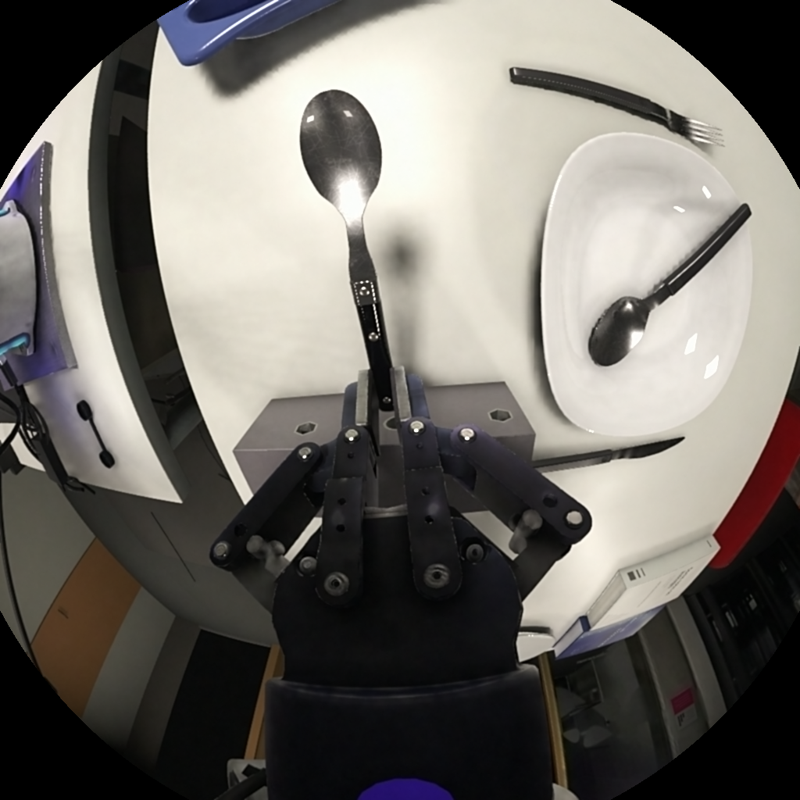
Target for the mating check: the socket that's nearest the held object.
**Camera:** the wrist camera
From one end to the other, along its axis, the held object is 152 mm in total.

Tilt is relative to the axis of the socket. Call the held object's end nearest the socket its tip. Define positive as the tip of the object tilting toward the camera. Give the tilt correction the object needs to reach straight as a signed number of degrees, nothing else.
19
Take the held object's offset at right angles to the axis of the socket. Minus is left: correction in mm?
5.1 mm
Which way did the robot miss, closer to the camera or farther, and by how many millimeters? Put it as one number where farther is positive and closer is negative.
-4.2 mm
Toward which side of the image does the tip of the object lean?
Right
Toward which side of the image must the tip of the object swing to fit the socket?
Left
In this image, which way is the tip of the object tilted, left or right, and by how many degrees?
Right, 3 degrees
